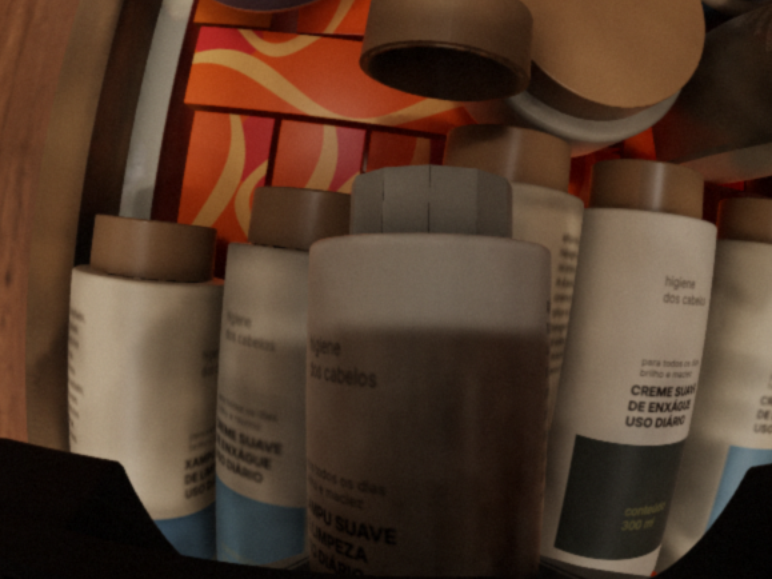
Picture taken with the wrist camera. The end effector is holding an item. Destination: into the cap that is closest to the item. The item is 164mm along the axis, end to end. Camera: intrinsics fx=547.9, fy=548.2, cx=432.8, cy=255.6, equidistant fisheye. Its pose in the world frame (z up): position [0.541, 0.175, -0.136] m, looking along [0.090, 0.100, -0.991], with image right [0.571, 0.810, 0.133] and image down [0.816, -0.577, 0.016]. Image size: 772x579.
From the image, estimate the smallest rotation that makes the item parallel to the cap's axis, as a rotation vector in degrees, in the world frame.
[4, 4, -5]

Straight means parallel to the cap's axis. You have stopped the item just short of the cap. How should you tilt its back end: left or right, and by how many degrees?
Left, 6°

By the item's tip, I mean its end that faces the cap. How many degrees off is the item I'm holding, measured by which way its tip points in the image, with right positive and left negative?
-6°

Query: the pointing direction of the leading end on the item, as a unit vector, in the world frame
[-0.79, 0.60, -0.11]

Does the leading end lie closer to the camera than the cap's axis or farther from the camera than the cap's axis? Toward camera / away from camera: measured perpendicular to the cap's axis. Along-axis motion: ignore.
Closer

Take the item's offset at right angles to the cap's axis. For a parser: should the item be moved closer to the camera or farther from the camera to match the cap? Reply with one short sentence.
It should be moved farther from the camera.

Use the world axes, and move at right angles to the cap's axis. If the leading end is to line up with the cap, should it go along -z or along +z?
-z

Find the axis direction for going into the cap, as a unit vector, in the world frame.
[-0.74, 0.67, -0.01]

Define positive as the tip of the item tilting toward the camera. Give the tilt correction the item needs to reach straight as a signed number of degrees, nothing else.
5

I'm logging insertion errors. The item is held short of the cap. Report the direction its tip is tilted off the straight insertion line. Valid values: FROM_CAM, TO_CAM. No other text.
FROM_CAM

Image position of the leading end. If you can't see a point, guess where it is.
(431, 185)

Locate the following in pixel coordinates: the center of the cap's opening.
(443, 77)

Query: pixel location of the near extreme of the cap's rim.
(447, 48)

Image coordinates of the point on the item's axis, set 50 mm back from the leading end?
(427, 390)

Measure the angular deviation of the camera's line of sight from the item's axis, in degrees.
77 degrees

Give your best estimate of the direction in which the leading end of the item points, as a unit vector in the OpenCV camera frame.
[0.02, -1.00, 0.10]

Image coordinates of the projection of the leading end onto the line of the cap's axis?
(429, 188)

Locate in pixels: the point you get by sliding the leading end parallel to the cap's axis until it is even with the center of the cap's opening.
(446, 69)
